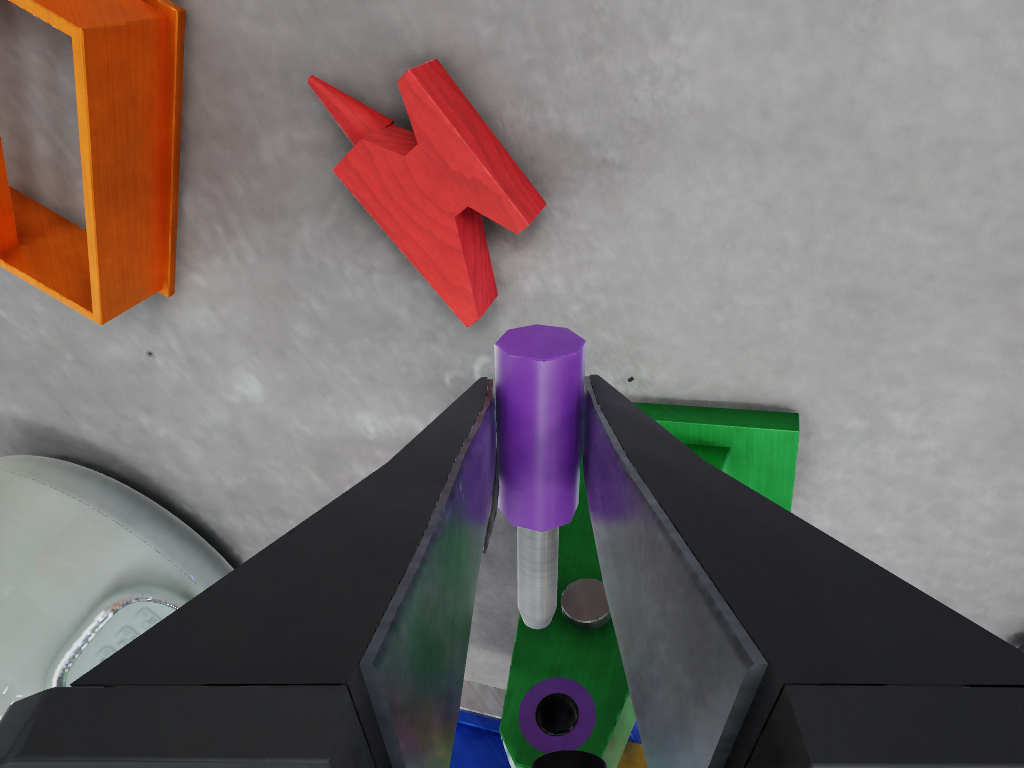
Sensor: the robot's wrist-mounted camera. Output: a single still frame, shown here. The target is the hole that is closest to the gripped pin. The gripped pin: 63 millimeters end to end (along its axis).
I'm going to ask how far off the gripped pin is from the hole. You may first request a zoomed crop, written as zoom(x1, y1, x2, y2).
zoom(350, 408, 710, 768)
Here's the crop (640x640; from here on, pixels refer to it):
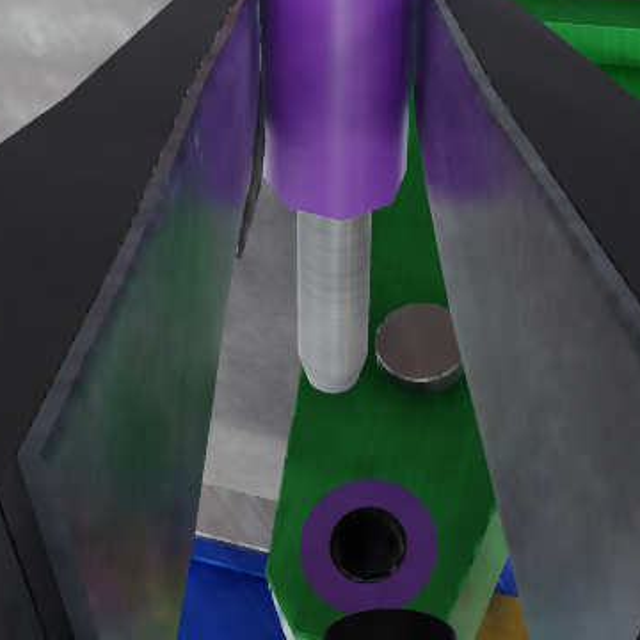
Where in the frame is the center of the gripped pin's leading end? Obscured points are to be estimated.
(332, 374)
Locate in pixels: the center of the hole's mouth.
(368, 544)
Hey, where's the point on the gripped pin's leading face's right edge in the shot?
(360, 371)
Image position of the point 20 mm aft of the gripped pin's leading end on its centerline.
(334, 242)
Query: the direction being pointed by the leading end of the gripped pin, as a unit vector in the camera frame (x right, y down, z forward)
[0.01, 0.89, 0.45]
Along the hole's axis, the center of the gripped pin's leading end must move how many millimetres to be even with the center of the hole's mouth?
31.1 mm
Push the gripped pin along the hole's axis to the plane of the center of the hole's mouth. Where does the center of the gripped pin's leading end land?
(368, 524)
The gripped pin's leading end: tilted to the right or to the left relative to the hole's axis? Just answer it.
left
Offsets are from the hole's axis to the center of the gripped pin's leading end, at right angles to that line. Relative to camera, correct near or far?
Near
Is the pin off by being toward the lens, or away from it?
Away from the lens, 2.6 mm.
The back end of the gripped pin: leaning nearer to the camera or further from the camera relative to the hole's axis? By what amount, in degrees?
4 degrees further
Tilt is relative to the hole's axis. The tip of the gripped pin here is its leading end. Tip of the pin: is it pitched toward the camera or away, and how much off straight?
Toward, 4°
